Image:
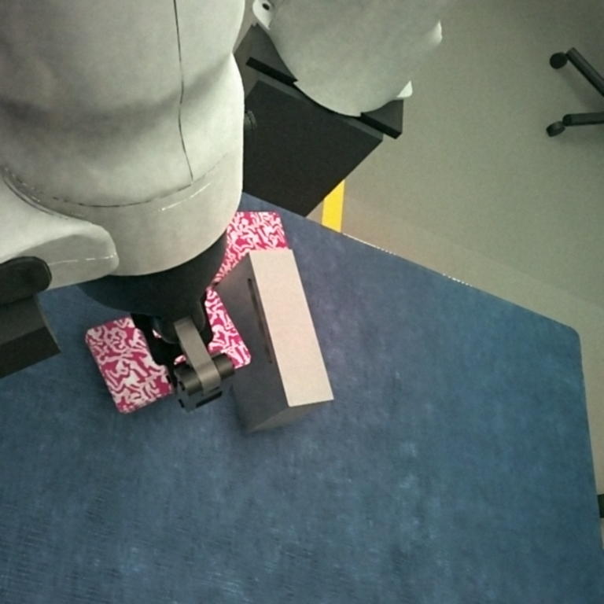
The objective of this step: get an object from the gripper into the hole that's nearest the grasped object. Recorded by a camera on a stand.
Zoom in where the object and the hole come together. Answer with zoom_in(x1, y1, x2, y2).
zoom_in(40, 190, 310, 460)
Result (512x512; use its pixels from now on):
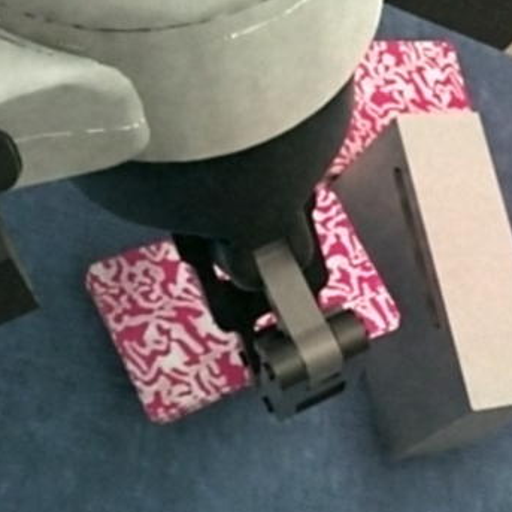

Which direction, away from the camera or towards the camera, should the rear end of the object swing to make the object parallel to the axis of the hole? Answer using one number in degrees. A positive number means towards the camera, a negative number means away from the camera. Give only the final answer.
7

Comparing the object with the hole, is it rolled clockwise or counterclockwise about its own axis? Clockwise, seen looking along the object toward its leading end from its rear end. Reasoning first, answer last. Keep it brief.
Across its leading end, its midline runs from [329, 189] to [401, 319]
Matched to the hole, that would run from [331, 182] to [398, 324]
So it's rolled about 11° counterclockwise
=> Counterclockwise

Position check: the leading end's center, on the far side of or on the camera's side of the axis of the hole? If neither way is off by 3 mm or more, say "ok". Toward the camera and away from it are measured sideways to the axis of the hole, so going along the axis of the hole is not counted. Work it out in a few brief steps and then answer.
Leading end at [364, 253], hole at [416, 246]
Gap along the axis ≈ 16.2 mm
Pushed straight in, it lands at [405, 249]
Its miss has a component of 10.7 px away from the camera
Scale that way ≈ 1.38 px/mm
Offset = 10.7 / 1.38 = 7.8 mm
=> Far side

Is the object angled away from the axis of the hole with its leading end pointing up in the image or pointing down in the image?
Up

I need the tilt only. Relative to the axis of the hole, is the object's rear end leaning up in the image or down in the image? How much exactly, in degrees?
15° down
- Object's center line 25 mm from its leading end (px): [299, 278]
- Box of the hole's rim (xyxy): [393, 168, 440, 329]
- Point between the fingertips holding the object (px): [244, 294]
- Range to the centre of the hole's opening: 44.8 cm
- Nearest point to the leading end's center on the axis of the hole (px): [374, 250]
